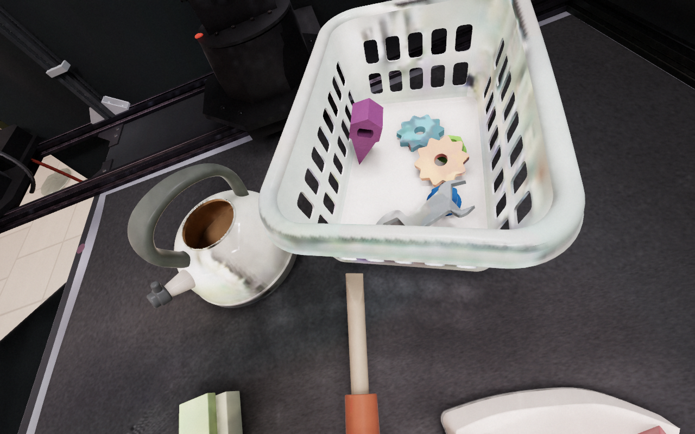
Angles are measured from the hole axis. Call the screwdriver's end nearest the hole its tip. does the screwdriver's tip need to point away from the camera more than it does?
no
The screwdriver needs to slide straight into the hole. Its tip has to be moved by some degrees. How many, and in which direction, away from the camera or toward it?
3 degrees, toward the camera.
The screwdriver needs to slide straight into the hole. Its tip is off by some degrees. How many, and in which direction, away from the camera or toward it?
3 degrees, away from the camera.
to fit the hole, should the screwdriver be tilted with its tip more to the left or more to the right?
right
